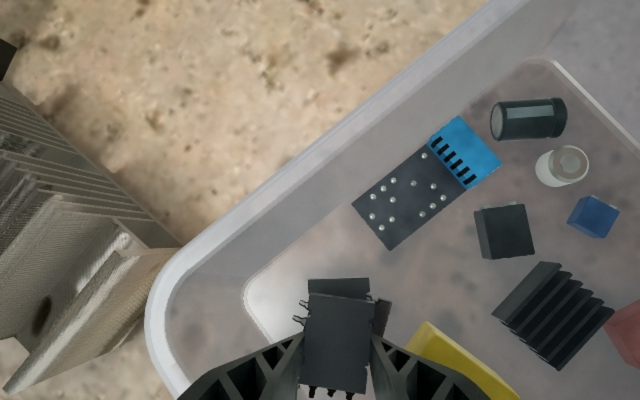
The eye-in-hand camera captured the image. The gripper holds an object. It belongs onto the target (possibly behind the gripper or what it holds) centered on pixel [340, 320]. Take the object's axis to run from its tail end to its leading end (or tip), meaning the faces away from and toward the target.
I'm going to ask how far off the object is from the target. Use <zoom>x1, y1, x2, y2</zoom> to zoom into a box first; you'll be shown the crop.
<zoom>260, 220, 440, 400</zoom>
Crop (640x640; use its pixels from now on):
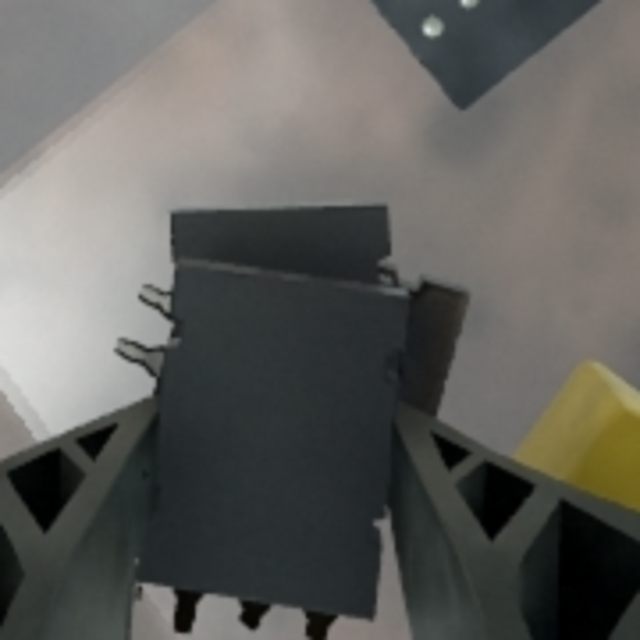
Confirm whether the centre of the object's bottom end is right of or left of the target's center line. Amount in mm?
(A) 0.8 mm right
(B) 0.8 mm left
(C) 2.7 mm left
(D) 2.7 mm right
B
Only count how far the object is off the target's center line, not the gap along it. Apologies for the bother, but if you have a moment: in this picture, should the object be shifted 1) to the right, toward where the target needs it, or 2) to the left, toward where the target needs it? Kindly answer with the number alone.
1
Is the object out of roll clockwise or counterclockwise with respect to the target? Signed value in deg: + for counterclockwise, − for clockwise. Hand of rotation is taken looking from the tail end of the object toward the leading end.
-9.7
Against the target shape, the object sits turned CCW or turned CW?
CW
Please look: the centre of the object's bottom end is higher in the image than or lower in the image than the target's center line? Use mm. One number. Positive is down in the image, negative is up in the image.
5.1
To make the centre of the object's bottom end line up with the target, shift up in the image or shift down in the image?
Up
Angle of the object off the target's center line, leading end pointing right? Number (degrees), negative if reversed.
-1.7
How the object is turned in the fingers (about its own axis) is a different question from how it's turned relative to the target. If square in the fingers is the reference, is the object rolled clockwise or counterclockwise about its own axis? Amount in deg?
7.1° clockwise
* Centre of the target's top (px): x=285, y=355
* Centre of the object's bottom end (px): x=274, y=424
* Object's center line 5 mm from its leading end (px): x=272, y=439
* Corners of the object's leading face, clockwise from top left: x=181, y=256, x=406, y=288, x=372, y=599, x=142, y=561
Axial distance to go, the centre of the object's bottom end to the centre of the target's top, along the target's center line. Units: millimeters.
Unclear from nearly end-on: about 0 to 9 mm. A side view would settle it.
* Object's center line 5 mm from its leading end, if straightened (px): x=270, y=440
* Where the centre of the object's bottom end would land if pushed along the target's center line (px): x=276, y=415
